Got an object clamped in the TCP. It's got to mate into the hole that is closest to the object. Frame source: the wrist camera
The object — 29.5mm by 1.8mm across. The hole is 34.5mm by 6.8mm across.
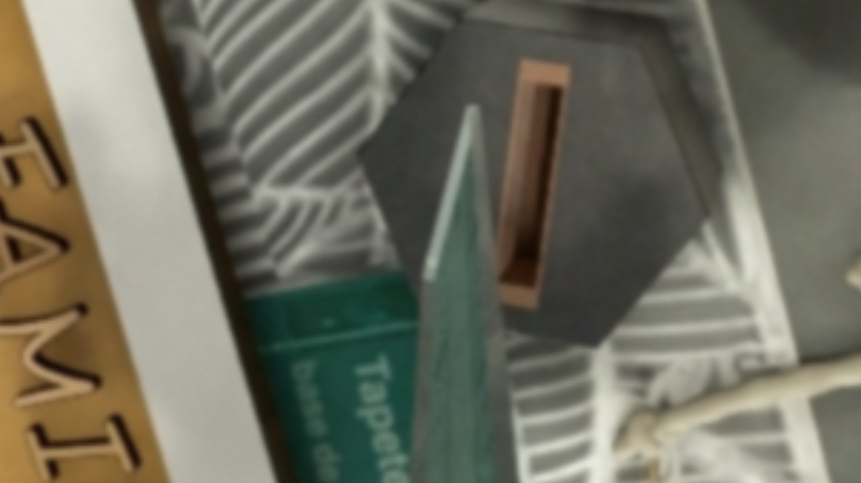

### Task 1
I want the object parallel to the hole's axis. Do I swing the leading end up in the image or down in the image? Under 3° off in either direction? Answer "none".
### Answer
none
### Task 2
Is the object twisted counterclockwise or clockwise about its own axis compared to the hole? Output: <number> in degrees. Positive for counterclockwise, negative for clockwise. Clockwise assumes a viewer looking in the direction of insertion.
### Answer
-7
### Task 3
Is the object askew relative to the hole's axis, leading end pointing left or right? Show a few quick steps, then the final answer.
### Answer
Leading end at (450, 190)
50 mm back along its center line: (450, 274)
If it were straight, that would be at (363, 280)
The difference has a component of 84.8 px right
At about 7.4 px/mm, that's 84.8 / 7.4 = 11.5 mm
Its back end leans asin(11.5 / 50) = 13° that way, so its leading end points left
Final answer: Left
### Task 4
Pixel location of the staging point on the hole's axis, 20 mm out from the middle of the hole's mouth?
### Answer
(505, 216)
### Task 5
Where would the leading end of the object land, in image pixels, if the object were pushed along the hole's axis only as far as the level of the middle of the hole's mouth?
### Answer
(457, 183)
